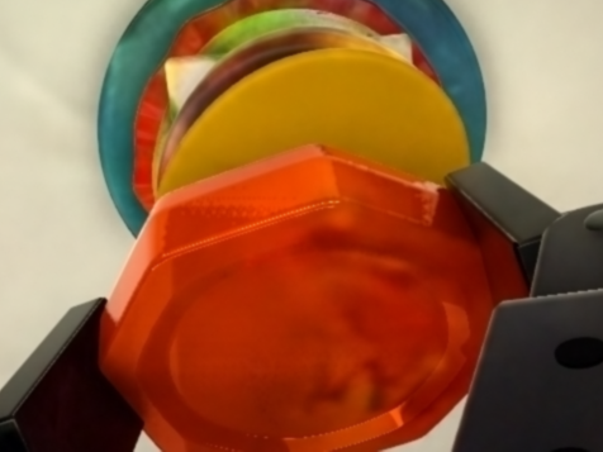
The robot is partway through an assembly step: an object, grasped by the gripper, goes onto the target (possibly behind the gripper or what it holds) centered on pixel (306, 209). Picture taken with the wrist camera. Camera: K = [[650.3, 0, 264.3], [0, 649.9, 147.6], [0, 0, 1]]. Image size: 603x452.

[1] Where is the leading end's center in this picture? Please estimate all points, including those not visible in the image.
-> (296, 293)

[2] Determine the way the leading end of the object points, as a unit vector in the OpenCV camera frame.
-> [-0.10, -0.56, 0.82]

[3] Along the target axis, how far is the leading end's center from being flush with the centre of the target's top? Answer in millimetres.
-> 21.0 mm

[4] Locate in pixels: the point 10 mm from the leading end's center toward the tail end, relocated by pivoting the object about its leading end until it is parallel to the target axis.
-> (301, 327)

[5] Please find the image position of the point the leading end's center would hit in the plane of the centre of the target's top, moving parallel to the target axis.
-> (288, 236)

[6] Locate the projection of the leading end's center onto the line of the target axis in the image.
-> (316, 262)

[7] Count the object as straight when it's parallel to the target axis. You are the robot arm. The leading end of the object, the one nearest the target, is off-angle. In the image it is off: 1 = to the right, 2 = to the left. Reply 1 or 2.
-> 2

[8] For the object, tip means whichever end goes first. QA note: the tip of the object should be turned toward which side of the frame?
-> Right

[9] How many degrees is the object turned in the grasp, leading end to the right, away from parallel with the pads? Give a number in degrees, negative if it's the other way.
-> 0

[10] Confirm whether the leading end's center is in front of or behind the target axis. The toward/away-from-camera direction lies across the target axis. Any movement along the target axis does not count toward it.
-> behind

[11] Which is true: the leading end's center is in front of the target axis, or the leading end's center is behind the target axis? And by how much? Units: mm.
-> behind, 5.6 mm

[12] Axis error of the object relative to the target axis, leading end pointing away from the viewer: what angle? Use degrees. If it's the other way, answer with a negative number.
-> -14

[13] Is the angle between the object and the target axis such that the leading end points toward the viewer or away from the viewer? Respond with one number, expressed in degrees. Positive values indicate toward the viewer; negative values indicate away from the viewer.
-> 14
